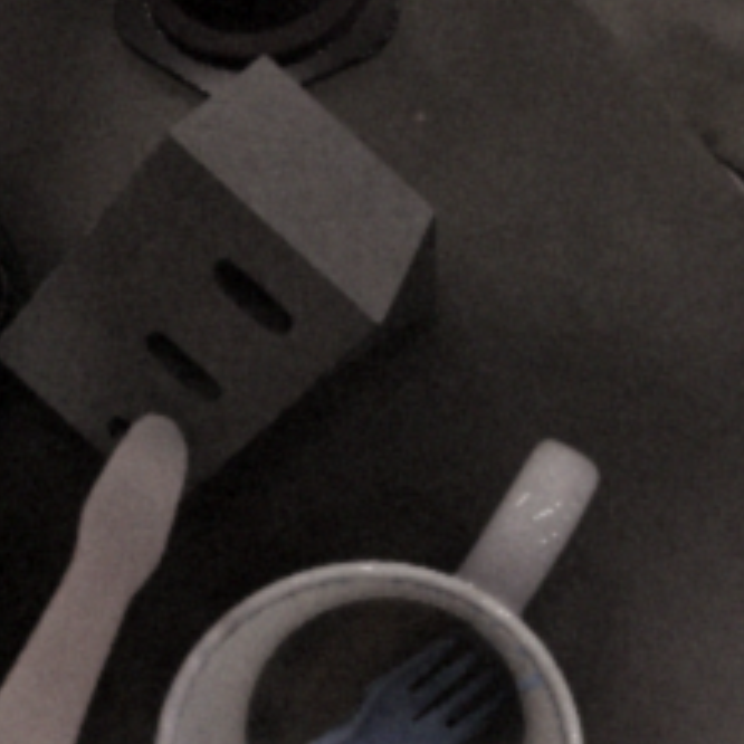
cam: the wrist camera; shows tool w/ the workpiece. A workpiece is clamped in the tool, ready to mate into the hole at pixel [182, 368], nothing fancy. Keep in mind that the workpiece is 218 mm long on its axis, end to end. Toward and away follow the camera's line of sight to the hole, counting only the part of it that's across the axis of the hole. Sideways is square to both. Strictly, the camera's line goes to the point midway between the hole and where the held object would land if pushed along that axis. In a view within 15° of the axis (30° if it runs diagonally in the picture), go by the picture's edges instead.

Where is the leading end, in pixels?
(169, 423)
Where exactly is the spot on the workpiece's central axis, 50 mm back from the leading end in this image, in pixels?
(134, 506)
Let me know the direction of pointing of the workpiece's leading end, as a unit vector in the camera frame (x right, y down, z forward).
[0.02, -0.06, 1.00]
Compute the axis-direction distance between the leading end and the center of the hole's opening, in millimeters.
8 mm
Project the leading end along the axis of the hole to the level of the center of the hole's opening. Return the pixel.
(184, 404)
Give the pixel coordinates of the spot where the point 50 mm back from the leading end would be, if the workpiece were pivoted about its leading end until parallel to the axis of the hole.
(61, 571)
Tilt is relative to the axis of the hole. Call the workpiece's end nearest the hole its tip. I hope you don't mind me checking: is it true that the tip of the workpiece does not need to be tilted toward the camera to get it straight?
No
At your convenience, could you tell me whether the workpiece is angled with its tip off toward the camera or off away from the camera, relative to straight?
Away
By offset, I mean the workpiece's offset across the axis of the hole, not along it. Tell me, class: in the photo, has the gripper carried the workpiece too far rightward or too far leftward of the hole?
It has carried it too far rightward.
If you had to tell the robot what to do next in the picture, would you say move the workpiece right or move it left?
I'd say move it left.
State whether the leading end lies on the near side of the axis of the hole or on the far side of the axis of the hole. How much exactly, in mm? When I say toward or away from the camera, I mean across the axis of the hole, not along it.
Far side, 8 mm
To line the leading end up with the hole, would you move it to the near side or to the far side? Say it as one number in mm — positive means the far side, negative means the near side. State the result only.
-8
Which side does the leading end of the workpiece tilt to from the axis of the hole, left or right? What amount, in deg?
Left, 3.6°
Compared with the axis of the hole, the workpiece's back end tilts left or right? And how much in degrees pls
Right, 3.6°
